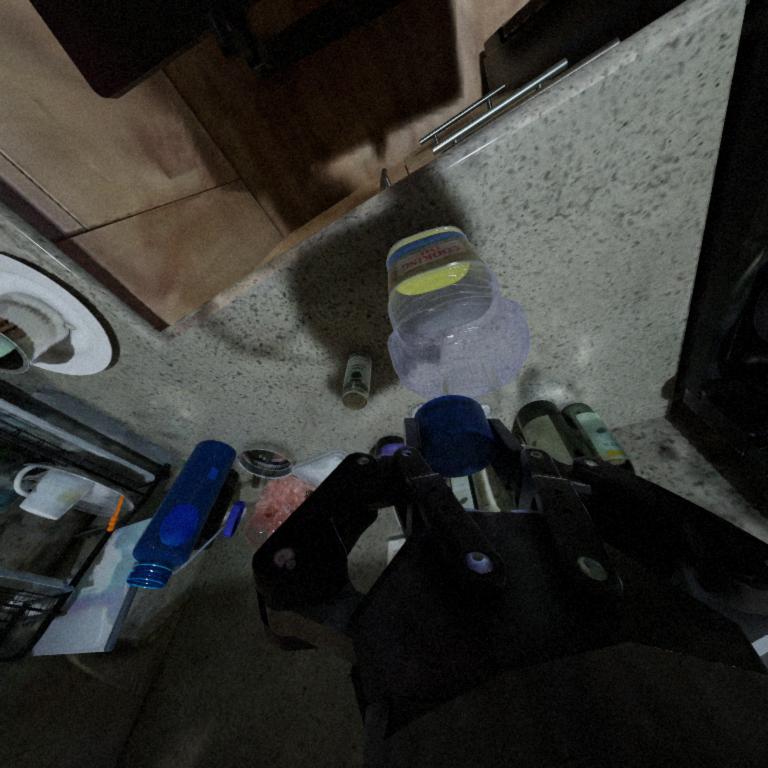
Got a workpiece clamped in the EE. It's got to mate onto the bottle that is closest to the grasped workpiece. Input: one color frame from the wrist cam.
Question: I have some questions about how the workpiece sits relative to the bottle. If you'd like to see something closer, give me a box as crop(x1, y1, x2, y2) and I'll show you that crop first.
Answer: crop(370, 320, 550, 500)
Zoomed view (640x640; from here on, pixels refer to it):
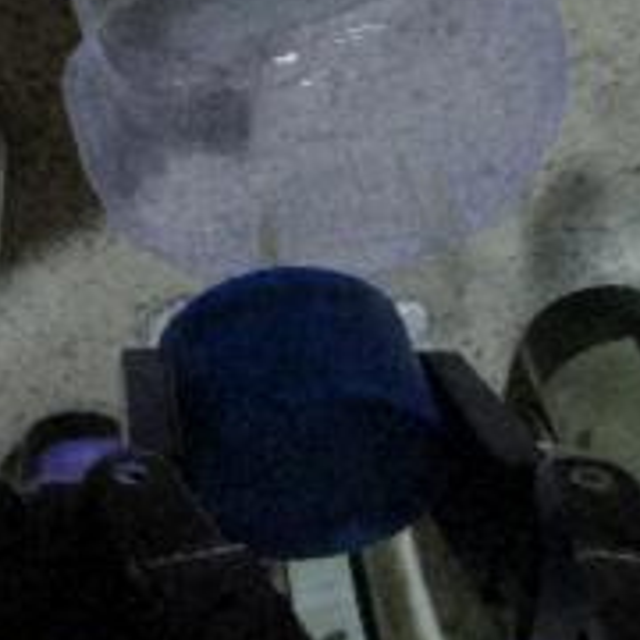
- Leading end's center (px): (276, 352)
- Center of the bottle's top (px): (374, 296)
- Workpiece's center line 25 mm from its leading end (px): (306, 480)
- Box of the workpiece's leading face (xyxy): [152, 262, 403, 428]
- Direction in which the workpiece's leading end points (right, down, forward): [-0.01, -0.67, 0.75]
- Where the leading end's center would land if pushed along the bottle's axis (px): (264, 288)
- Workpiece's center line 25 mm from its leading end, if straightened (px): (302, 480)
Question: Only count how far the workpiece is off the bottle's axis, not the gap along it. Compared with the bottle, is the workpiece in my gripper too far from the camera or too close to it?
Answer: It's too close to the camera.
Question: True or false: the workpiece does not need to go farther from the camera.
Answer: False
